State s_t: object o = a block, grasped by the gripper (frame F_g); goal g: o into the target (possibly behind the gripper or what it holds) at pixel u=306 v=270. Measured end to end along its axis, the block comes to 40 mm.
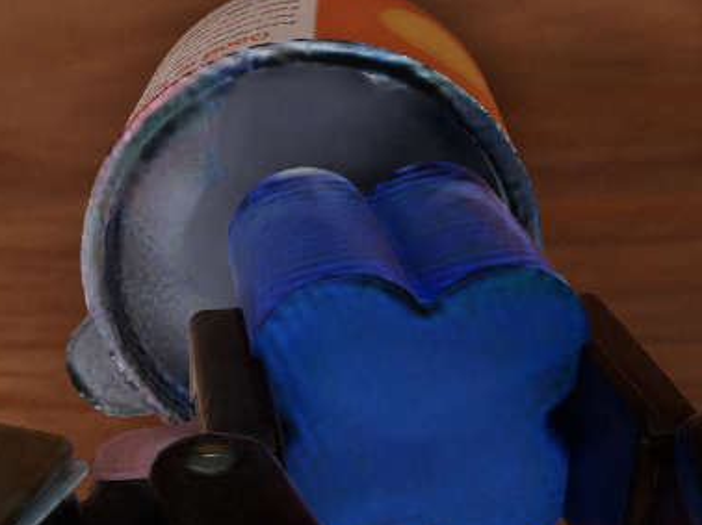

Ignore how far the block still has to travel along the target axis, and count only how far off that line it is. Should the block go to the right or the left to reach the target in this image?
The left

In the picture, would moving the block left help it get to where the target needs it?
Yes

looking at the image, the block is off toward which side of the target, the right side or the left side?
the right side

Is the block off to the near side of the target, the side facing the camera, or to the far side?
far

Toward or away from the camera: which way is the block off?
Away from the camera

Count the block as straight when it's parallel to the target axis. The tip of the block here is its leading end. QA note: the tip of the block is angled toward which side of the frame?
Left

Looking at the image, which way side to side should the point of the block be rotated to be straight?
Right

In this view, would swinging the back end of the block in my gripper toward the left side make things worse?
No
